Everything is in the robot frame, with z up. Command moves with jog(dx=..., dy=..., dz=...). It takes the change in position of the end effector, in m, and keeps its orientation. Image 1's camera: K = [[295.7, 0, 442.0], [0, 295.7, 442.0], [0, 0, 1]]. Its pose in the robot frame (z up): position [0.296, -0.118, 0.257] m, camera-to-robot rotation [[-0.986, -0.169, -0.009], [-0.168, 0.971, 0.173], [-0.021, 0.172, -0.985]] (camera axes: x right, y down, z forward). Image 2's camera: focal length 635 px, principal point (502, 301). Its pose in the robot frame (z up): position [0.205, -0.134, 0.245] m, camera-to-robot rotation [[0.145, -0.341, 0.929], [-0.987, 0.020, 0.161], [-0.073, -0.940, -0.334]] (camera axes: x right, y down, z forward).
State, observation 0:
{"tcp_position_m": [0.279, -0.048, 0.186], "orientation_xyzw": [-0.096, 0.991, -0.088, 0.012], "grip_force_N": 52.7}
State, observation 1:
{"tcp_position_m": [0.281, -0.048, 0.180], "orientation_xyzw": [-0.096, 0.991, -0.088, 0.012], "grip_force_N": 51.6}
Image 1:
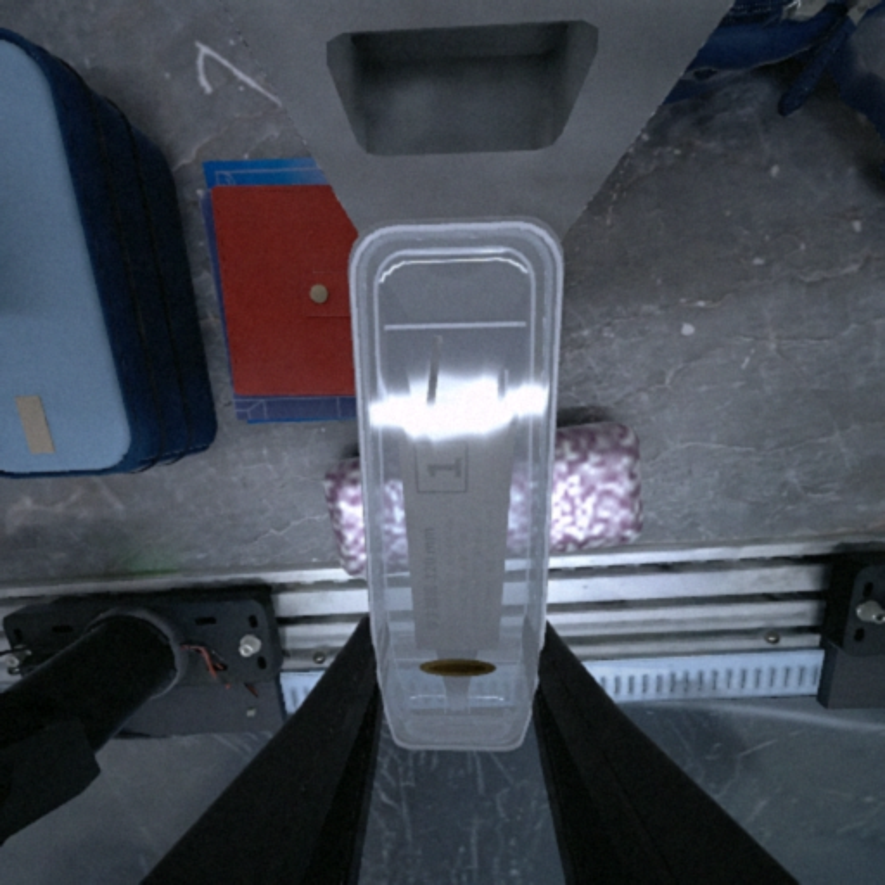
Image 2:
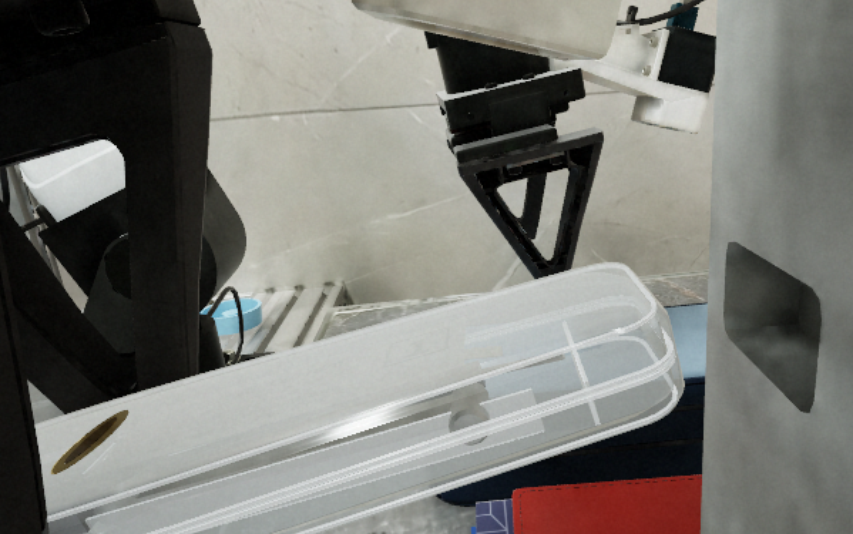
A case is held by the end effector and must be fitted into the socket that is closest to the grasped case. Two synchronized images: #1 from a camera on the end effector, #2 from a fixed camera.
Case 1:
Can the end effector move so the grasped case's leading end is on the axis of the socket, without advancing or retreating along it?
jog(dx=-0.001, dy=0.000, dz=0.000)
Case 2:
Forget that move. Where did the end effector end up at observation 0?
[0.279, -0.048, 0.186]
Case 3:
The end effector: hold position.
jog(dx=0.000, dy=0.000, dz=0.000)
